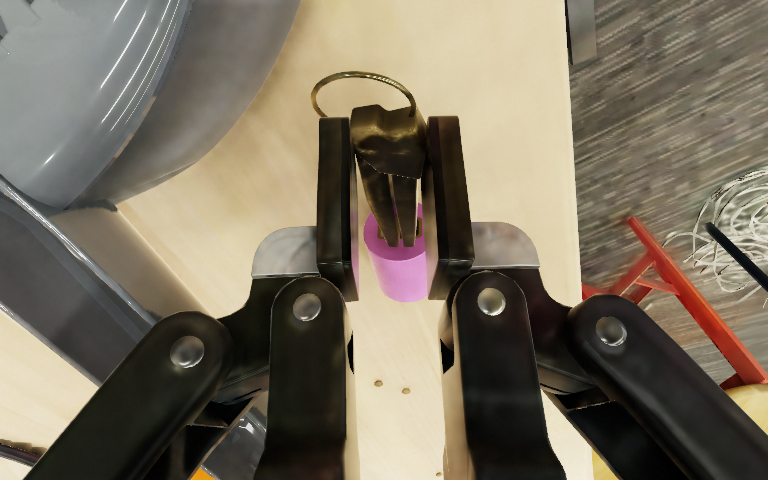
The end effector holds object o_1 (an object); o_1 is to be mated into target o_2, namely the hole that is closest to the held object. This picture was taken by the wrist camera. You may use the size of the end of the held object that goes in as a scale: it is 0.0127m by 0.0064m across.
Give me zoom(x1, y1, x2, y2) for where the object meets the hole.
zoom(350, 150, 510, 310)
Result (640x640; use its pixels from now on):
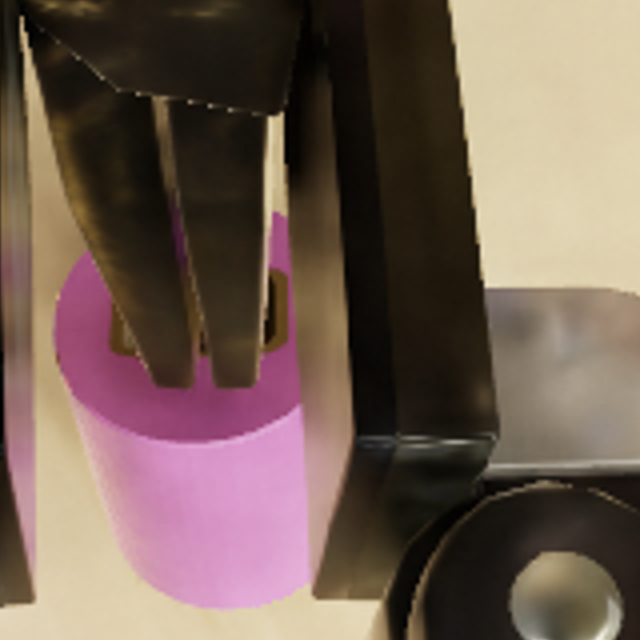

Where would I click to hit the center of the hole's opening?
(199, 314)

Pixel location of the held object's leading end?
(204, 363)

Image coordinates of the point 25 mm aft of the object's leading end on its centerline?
(182, 227)

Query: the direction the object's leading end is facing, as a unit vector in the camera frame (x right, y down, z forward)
[0.11, 0.42, 0.90]

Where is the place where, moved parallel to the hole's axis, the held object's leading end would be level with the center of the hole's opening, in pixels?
(207, 380)

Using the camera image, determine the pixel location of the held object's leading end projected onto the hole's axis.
(196, 296)

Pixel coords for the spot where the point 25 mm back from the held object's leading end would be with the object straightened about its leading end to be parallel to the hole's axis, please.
(176, 195)

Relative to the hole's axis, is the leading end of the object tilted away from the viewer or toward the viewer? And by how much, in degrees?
7° away

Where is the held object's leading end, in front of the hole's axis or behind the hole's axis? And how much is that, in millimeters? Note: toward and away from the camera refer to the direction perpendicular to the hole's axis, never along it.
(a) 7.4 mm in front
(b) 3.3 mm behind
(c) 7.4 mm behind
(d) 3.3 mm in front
a

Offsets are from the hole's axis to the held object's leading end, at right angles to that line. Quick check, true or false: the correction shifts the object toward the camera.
False

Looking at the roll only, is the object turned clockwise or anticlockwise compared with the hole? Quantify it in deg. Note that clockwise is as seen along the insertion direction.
7° clockwise

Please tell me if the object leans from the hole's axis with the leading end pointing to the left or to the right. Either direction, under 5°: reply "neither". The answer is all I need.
neither
